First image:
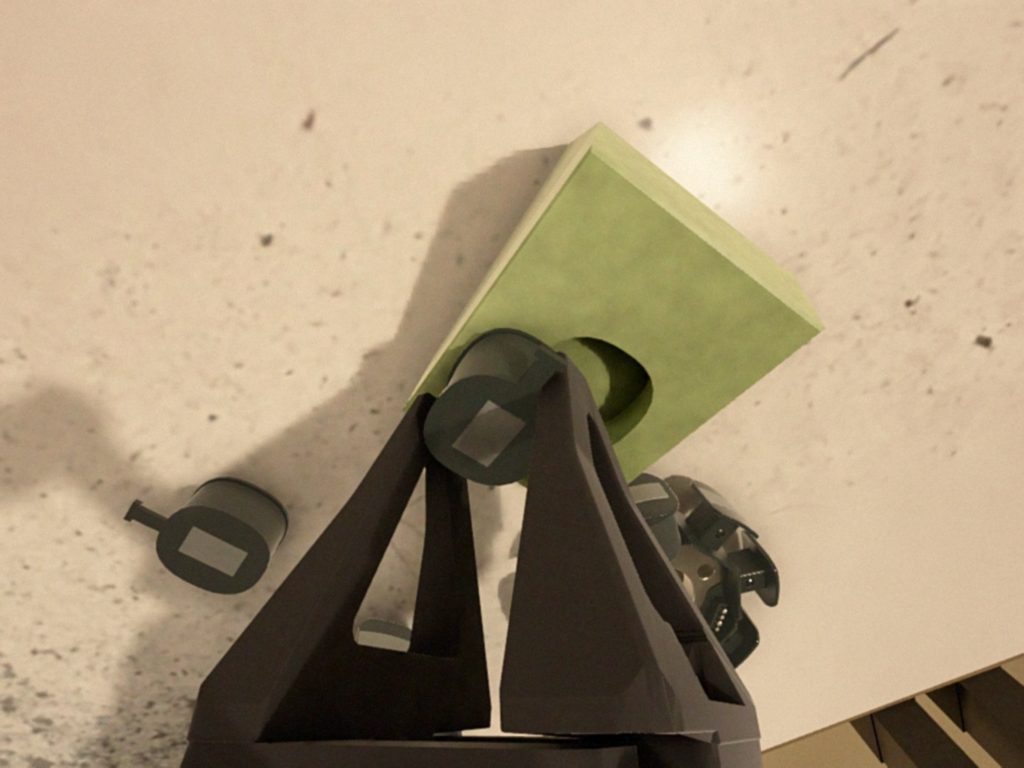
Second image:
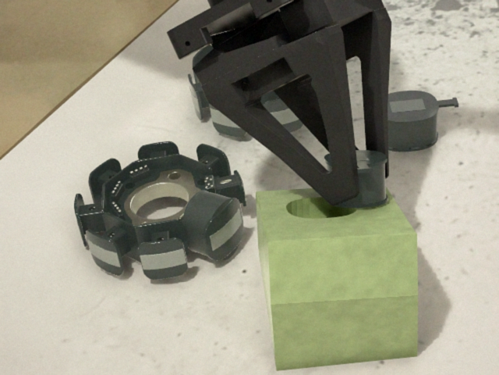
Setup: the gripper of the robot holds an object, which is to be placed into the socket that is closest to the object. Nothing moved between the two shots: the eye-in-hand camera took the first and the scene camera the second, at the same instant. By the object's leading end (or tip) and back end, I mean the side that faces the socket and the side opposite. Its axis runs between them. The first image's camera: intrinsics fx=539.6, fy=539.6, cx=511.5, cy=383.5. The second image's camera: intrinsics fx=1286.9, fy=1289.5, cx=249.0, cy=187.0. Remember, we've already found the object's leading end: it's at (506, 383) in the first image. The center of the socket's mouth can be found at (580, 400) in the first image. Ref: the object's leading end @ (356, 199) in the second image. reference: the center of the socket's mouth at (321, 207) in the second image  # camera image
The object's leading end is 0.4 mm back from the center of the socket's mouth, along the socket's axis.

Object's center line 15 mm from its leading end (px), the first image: (493, 420)
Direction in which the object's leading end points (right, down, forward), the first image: [0.21, -0.58, 0.79]
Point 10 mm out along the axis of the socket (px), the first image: (576, 424)
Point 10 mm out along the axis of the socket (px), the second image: (320, 186)
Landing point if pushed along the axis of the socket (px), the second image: (356, 200)
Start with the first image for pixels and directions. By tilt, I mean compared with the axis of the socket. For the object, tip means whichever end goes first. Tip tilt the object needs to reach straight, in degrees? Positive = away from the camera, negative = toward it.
+2°
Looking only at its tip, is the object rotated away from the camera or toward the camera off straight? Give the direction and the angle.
Toward the camera, 2°
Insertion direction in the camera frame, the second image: [0.05, 0.97, 0.25]
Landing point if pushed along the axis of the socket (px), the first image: (507, 382)
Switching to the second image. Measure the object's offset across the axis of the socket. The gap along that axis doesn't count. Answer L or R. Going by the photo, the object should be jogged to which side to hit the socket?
L
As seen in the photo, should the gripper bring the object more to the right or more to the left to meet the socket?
It should bring it more to the left.
